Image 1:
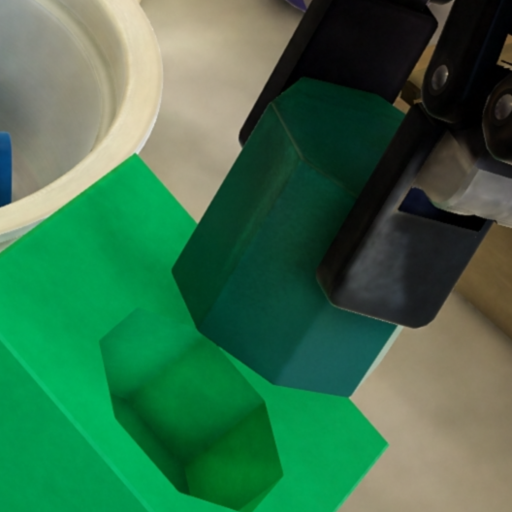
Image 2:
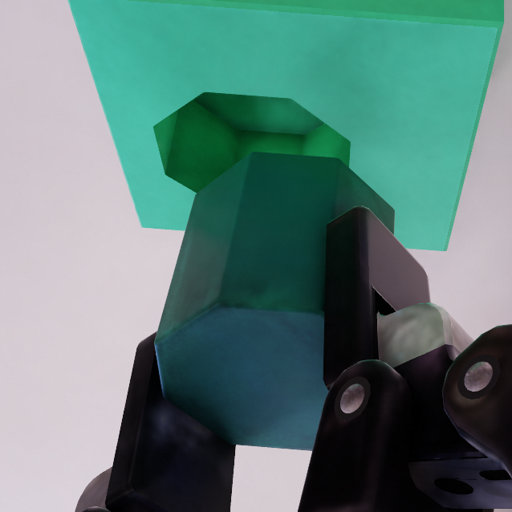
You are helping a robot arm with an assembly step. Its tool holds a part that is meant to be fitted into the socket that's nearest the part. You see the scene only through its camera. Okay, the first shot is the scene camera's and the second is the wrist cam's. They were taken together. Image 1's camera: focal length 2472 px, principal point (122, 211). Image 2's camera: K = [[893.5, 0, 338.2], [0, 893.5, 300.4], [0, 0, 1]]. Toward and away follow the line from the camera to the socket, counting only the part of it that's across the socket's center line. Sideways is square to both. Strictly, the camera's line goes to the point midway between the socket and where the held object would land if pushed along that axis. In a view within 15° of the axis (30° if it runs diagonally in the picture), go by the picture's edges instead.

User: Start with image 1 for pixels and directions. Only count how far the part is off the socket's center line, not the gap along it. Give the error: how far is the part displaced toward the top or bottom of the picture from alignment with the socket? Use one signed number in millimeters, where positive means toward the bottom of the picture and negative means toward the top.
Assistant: -3 mm

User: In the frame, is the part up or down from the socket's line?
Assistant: It's up from the line in the frame.

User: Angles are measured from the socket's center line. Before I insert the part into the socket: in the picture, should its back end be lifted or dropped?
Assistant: Dropped

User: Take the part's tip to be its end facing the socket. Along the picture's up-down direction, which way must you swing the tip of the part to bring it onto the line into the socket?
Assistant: Upward

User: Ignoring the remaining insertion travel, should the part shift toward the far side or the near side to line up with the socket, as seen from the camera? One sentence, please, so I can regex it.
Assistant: It should shift toward the near side.
